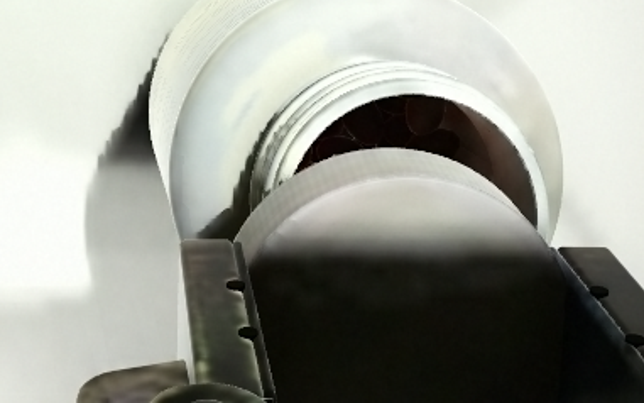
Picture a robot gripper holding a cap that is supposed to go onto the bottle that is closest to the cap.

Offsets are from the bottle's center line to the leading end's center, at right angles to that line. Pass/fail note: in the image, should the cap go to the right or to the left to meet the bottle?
To the right

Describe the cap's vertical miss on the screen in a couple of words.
Too far down

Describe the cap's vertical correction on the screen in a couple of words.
Move it up

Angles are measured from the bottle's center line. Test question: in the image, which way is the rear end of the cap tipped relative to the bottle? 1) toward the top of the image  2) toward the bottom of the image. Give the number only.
2
